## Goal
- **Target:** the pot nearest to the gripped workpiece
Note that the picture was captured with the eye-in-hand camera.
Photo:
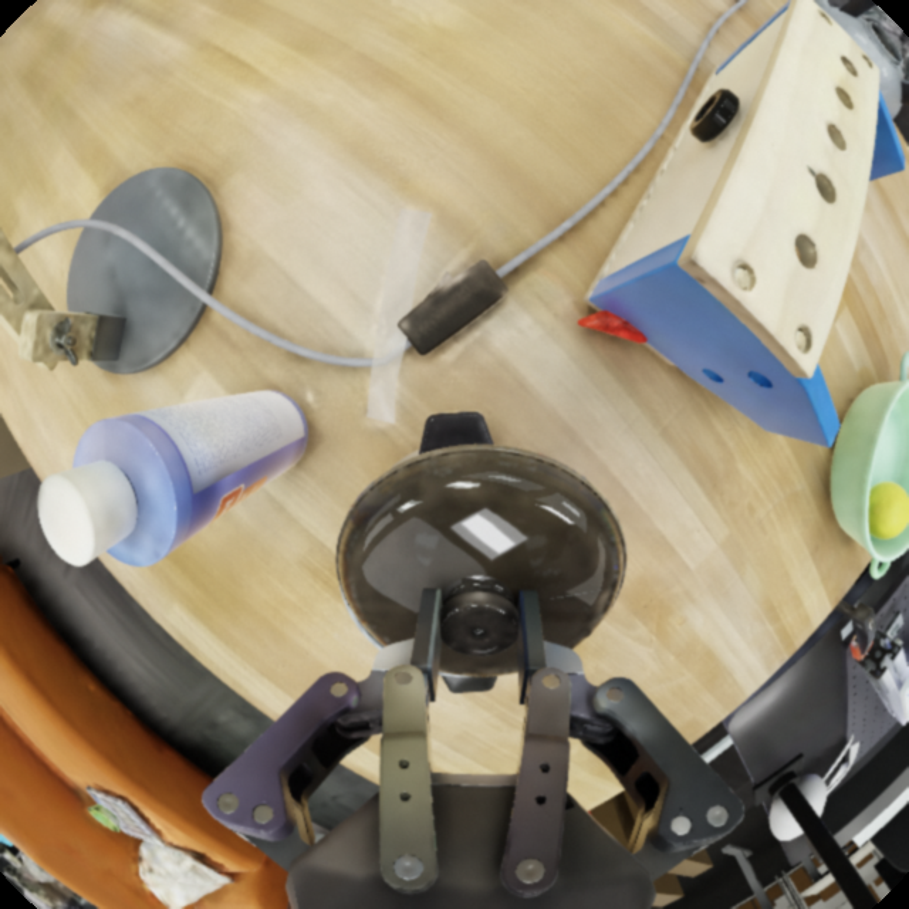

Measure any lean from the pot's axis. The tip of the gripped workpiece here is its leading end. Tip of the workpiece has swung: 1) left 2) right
2
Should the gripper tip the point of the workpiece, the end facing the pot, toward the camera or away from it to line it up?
Away from it
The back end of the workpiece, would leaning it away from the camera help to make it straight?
No
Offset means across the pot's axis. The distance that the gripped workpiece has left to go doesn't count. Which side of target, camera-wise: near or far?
Near.
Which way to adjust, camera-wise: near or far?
Far.
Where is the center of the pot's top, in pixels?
[465, 581]
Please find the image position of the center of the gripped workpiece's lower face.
[481, 578]
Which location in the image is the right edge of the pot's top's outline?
[591, 562]
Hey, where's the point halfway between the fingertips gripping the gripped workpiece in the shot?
[479, 607]
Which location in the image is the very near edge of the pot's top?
[449, 454]
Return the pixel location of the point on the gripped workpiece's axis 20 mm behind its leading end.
[480, 611]
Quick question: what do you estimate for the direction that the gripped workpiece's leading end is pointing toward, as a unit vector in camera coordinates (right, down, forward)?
[0.06, -0.41, 0.91]
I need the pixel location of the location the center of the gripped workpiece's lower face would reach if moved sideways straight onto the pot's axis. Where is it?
[467, 603]
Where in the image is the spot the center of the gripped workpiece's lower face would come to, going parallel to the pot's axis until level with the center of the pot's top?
[478, 557]
